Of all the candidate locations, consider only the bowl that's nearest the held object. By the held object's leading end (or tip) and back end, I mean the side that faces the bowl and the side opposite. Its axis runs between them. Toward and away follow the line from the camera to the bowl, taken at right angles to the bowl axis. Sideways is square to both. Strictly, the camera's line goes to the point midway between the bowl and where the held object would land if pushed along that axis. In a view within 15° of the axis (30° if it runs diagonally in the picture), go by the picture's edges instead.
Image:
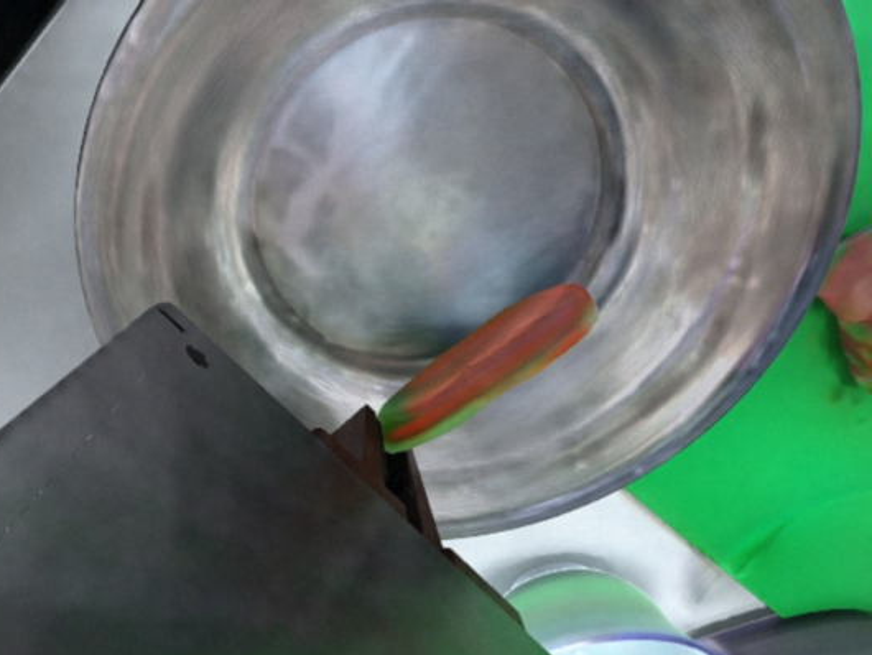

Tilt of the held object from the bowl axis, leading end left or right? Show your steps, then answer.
Leading end at (460, 344)
20 mm back along its center line: (470, 389)
If it were straight, that would be at (474, 384)
The difference has a component of 5.7 px left
At about 3.65 px/mm, that's 5.7 / 3.65 = 1.6 mm
Its back end leans asin(1.6 / 20) = 5° that way, so its leading end points right
Answer: right

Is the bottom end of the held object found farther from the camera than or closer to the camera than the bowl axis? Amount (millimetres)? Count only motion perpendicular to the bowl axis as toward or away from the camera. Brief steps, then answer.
Leading end at (460, 344), bowl at (457, 299)
Gap along the axis ≈ 4.1 mm
Pushed straight in, it lands at (457, 337)
Its miss has a component of 36.0 px farther from the camera
Scale that way ≈ 2.76 px/mm
Offset = 36.0 / 2.76 = 13.0 mm
Answer: farther, 13.0 mm

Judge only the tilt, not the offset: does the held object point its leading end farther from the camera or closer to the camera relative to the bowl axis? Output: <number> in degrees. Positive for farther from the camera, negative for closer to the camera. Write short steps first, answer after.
If it were straight, the held object would be seen about 36° from end-on
It's seen about 40° from end-on
Its back end leans 40 - 36 = 4° farther from the camera, so its leading end points closer to the camera
Answer: -4

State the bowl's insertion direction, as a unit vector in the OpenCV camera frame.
[-0.05, -0.61, 0.79]

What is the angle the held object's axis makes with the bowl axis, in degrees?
6 deg
